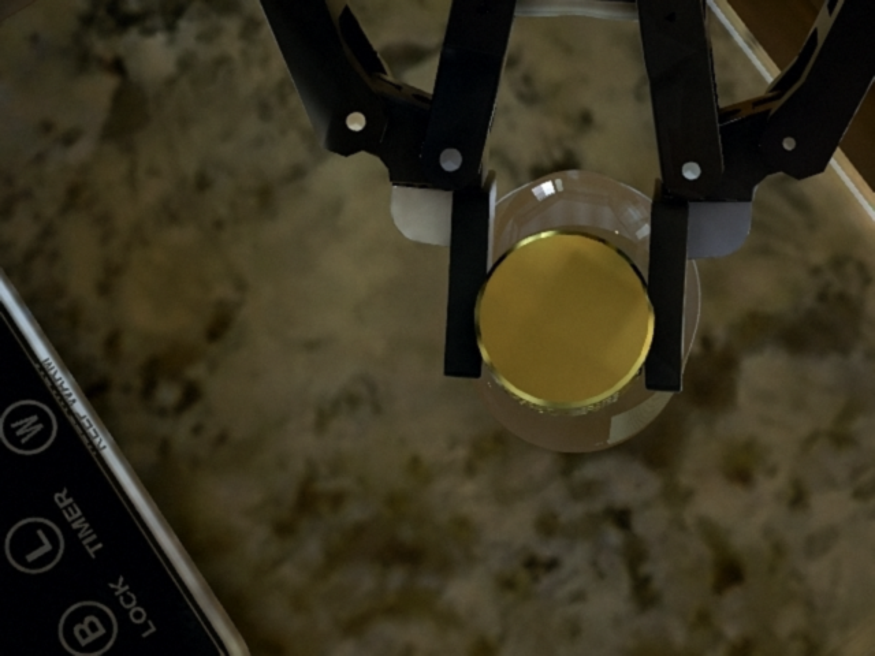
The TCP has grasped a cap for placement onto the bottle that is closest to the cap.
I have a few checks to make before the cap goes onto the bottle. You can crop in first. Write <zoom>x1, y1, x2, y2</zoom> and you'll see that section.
<zoom>345, 10, 875, 540</zoom>
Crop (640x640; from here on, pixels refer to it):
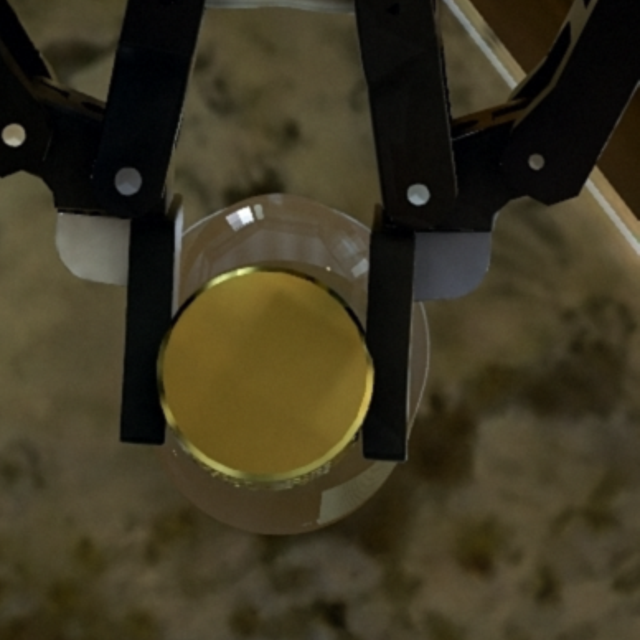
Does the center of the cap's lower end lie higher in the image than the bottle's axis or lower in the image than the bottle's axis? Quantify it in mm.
16.1 mm lower
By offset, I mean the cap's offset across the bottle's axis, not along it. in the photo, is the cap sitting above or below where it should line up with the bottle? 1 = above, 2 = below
2
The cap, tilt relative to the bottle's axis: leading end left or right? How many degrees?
1° right
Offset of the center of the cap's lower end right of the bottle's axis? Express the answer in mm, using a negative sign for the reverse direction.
-1.9
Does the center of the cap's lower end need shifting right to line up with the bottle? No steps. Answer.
Yes
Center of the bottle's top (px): (278, 290)
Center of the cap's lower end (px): (267, 386)
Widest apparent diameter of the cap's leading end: 212 px
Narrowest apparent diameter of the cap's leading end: 208 px
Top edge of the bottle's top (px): (277, 192)
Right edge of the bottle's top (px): (377, 289)
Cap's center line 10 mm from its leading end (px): (265, 378)
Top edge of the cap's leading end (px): (266, 281)
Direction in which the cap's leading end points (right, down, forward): [0.06, 0.11, 0.99]
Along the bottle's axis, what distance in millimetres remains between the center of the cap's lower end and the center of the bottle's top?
Unclear when looking along the axis: about 0 to 11 mm. A look from the side would settle it.
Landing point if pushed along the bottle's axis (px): (267, 387)
